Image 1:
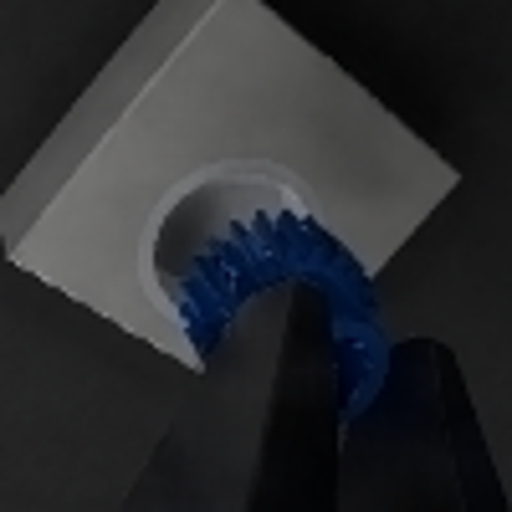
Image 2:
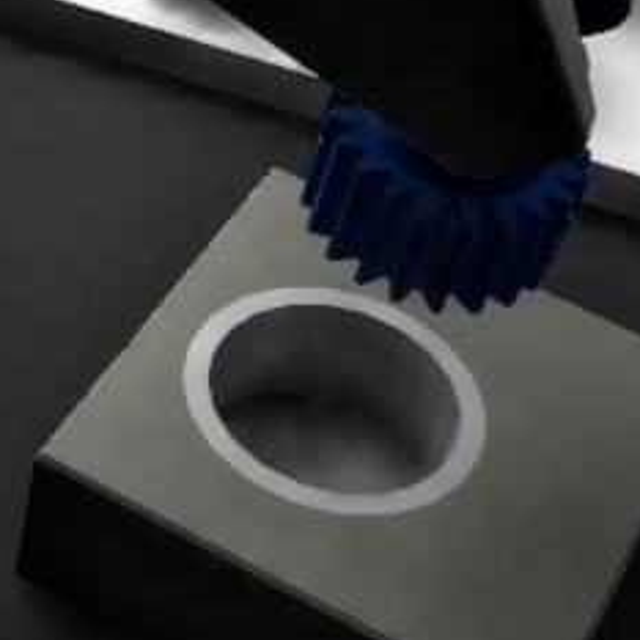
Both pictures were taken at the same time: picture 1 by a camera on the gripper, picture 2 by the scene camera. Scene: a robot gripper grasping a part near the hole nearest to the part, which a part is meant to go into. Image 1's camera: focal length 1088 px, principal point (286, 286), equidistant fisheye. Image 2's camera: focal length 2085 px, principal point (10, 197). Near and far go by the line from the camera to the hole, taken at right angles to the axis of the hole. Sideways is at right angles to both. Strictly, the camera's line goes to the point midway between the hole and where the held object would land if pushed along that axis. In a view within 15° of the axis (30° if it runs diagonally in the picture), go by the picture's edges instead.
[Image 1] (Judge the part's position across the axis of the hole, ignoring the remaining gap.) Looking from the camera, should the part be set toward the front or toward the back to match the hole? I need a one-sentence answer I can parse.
It should be set toward the back.
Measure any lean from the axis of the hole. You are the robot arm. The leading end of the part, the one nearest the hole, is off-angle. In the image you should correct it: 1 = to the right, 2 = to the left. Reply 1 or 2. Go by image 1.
1
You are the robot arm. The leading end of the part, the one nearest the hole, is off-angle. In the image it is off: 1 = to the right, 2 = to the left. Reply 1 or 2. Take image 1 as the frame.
2
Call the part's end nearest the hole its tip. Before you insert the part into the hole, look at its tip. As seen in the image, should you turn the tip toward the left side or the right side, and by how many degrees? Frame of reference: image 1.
The right side, 2 degrees
